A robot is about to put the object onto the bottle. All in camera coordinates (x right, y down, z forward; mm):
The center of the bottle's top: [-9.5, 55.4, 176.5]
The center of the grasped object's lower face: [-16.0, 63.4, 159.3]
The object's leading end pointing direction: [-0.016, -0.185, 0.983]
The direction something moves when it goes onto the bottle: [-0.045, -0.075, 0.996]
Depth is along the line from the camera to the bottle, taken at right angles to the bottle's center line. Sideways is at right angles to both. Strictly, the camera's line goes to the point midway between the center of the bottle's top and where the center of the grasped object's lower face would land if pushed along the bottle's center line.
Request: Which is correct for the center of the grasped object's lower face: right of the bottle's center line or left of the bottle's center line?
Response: left
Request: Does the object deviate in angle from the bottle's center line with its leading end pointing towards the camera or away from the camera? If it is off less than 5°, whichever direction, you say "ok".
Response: towards
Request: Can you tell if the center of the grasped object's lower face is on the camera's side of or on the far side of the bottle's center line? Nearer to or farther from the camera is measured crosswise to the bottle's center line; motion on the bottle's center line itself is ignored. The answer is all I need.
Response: far side
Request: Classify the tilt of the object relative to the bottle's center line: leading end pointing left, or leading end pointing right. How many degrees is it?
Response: right, 1°
